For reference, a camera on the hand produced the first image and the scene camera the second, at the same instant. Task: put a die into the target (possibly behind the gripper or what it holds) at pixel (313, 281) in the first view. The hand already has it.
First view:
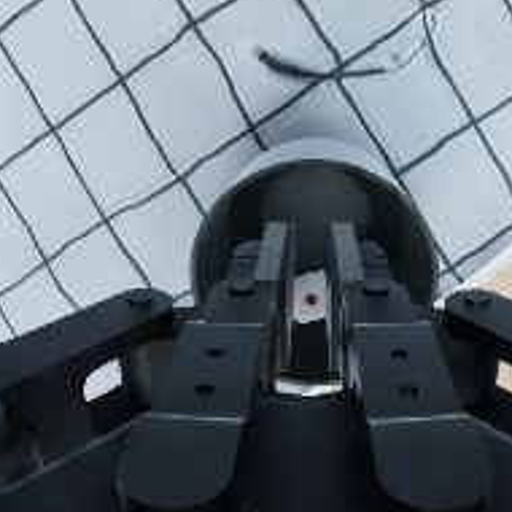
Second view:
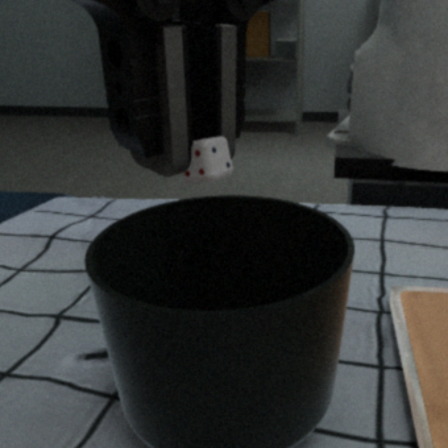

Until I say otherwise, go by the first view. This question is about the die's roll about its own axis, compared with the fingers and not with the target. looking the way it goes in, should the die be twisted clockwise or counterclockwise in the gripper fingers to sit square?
clockwise
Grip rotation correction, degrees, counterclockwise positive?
-17°
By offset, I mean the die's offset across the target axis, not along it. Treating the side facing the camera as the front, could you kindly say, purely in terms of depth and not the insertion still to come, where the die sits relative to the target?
In front of it
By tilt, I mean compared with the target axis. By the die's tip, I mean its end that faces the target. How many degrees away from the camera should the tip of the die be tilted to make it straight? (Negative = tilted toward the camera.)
-15°
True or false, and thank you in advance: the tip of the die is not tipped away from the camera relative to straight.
False
